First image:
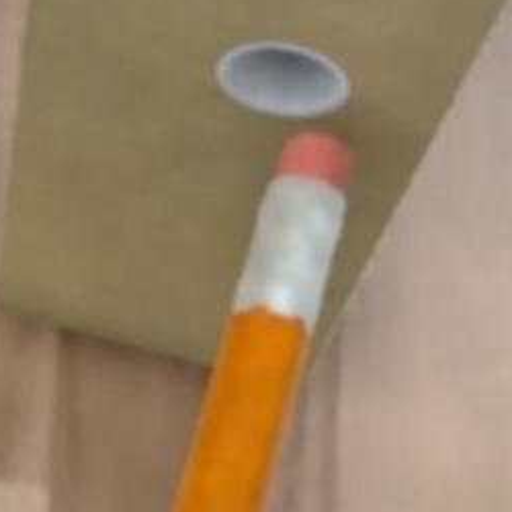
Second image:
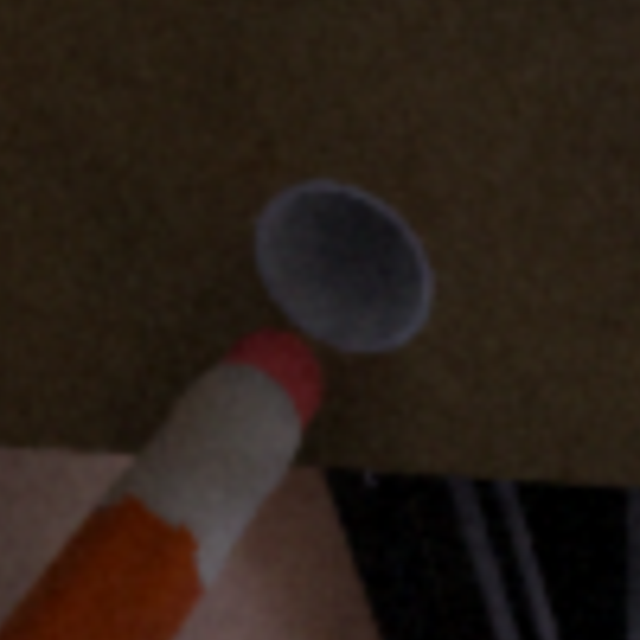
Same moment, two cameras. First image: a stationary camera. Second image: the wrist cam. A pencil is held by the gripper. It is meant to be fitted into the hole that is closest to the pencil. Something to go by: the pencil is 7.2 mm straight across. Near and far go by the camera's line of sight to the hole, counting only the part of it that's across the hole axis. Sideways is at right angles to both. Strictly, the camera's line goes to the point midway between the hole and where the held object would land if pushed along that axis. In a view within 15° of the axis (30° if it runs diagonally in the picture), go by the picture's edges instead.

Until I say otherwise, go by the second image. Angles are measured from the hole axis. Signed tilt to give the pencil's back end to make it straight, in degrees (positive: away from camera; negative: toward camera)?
+3°

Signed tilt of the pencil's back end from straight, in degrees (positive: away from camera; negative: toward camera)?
-3°

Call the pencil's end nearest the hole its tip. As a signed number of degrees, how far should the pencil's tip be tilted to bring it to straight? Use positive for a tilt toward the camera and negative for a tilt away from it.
+3°

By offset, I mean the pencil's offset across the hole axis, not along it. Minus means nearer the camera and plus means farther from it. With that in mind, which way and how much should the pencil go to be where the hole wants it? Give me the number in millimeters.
-6 mm

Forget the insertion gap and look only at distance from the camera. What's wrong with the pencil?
Too far from the camera.

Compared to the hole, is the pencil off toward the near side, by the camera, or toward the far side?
Toward the far side, 6 mm.
